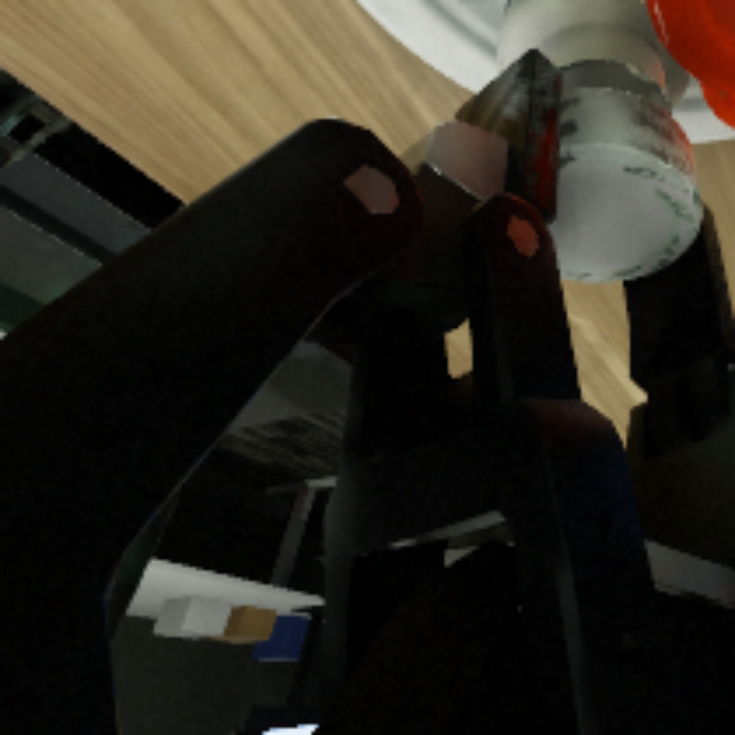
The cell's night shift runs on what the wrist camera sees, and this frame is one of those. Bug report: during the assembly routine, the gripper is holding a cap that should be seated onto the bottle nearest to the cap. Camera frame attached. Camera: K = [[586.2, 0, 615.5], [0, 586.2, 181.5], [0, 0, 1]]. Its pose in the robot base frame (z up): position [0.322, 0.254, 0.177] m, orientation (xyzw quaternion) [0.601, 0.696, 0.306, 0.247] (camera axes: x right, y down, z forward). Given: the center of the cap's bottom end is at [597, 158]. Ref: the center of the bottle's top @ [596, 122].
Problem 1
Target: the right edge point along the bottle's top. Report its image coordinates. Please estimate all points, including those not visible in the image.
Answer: [672, 122]
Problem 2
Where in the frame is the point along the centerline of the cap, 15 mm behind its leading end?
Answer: [596, 215]
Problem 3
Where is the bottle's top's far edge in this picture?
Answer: [597, 175]
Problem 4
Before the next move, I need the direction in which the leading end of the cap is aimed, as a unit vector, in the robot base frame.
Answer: [-0.02, 0.01, -1.00]
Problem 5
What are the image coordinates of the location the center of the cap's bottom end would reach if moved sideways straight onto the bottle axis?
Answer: [596, 148]
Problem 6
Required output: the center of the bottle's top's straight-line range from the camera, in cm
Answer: 12.3 cm
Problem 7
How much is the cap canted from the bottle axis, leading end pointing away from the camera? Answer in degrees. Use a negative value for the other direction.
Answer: -1
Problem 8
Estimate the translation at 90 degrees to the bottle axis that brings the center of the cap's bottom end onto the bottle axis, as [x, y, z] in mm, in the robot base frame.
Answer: [-2.8, -0.4, 0.0]
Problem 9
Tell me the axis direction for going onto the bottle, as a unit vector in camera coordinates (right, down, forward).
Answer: [-0.02, -0.72, 0.69]
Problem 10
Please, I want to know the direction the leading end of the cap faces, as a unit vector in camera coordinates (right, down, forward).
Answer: [-0.01, -0.74, 0.68]
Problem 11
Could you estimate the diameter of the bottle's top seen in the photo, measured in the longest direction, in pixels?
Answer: 150 px
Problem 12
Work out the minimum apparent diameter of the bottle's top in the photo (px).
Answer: 115 px
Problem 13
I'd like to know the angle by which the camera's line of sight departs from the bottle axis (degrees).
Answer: 40°
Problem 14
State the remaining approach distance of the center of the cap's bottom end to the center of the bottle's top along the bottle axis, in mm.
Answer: 8 mm
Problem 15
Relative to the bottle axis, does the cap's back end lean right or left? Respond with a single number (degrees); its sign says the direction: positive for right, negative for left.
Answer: -1
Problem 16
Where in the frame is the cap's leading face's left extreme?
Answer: [502, 157]
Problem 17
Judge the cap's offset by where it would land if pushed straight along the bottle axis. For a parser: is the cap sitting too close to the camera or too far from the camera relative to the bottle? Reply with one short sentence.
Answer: It is too far from the camera.
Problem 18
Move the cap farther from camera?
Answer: No
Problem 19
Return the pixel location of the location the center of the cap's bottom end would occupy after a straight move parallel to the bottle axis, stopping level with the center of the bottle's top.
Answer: [597, 132]
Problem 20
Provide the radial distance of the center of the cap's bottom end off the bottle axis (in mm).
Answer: 3 mm
